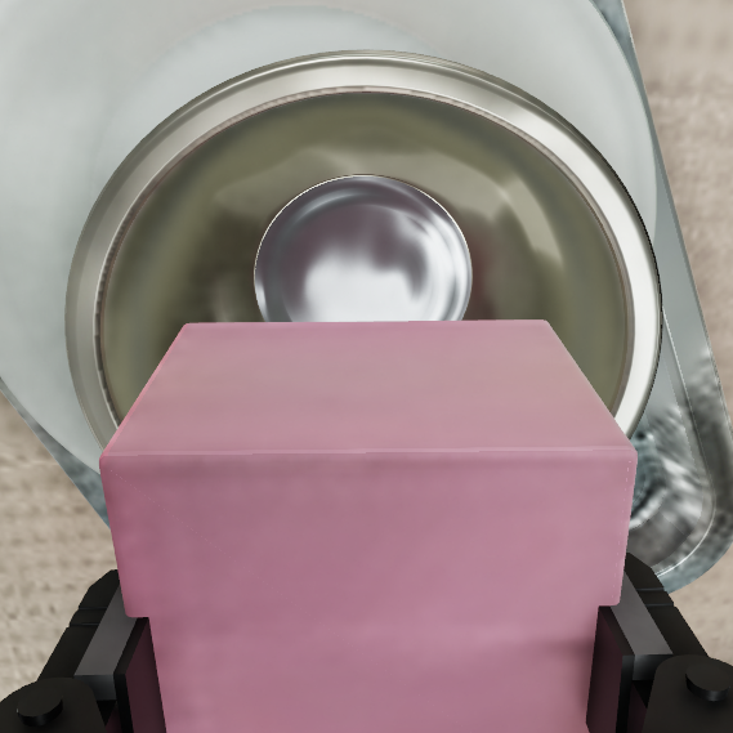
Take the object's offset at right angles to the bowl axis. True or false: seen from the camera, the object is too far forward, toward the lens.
False
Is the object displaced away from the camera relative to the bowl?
Yes
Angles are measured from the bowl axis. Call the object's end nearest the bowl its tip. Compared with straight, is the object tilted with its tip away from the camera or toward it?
It's tilted with its tip away from the camera.
